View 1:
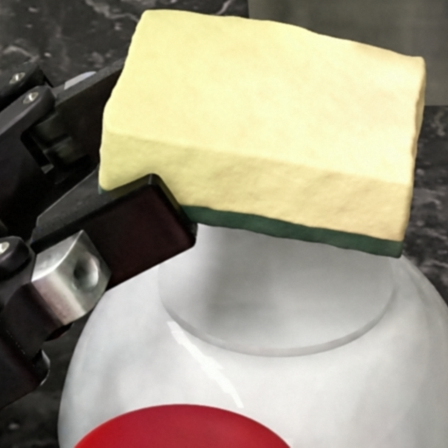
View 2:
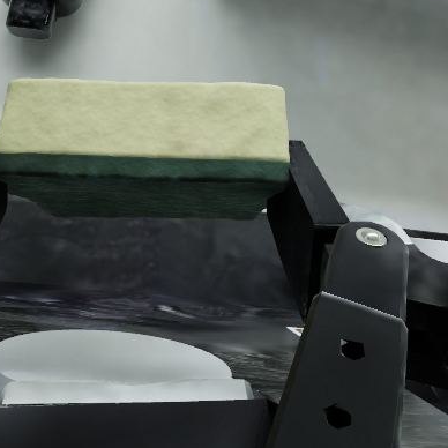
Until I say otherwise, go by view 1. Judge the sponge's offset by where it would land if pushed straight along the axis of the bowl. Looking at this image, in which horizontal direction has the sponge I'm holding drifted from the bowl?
To the left.

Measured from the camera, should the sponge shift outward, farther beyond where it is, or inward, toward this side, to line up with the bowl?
Outward

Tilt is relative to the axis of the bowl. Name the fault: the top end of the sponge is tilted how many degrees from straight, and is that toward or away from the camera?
4 degrees away from the camera

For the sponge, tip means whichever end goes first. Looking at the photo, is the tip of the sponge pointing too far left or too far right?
It's pointing too far left.
